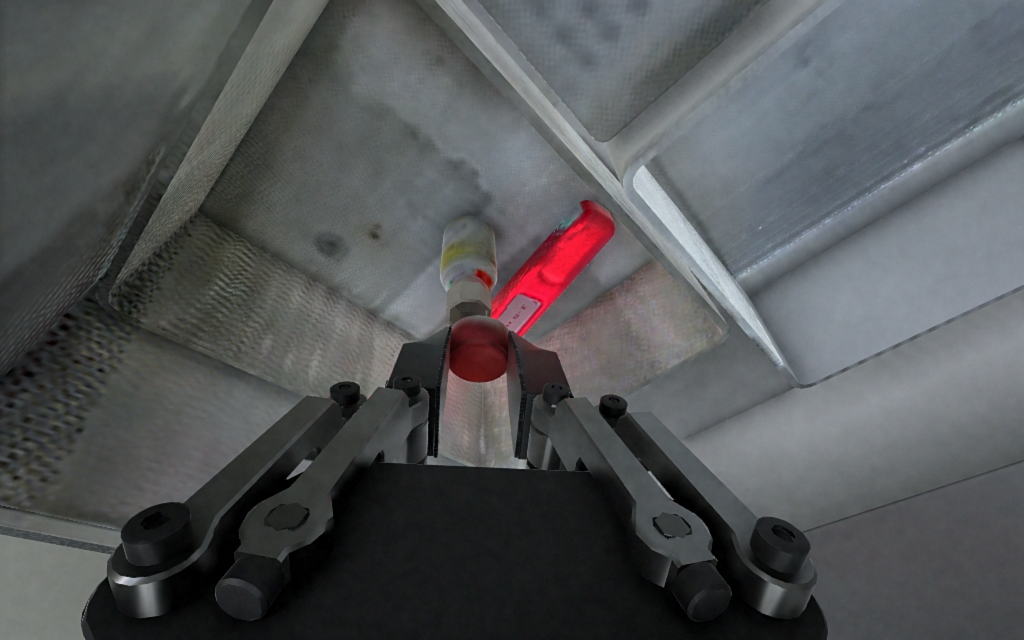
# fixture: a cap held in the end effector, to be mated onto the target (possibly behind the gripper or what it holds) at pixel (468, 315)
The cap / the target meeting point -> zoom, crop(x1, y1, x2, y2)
crop(420, 270, 540, 390)
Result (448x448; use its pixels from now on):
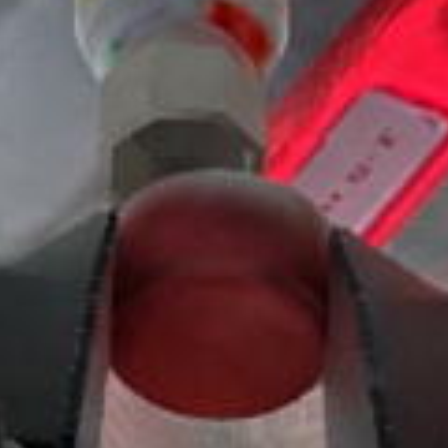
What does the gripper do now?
Swing the cap's back end 4° right, pivoting on its leading end. Shift the cap 4.3 mm left and 4.0 mm closer to the camera. Then guide it straight on.
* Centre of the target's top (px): [180, 171]
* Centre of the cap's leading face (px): [224, 250]
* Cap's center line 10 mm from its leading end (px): [217, 326]
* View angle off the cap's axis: 46°
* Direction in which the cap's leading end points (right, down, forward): [0.01, -0.69, 0.73]
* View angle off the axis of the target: 43°
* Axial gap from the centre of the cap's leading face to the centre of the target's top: 7.2 mm
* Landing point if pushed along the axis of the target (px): [223, 199]
